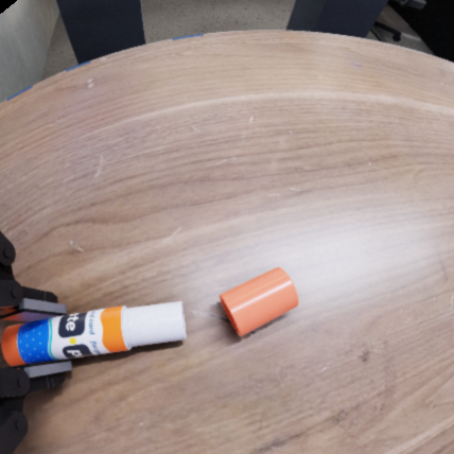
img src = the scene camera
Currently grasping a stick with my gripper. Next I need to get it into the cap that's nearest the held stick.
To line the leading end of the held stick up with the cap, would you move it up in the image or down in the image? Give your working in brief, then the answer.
Leading end at [183, 320], cap at [229, 315]
Gap along the axis ≈ 22.8 mm
Pushed straight in, it lands at [221, 300]
Its miss has a component of 17.5 px up in the image
Scale that way ≈ 1.86 px/mm
Offset = 17.5 / 1.86 = 9.4 mm
Final answer: Down
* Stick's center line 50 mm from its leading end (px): [96, 332]
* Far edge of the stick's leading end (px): [184, 320]
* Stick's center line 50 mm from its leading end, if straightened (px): [106, 364]
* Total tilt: 21°
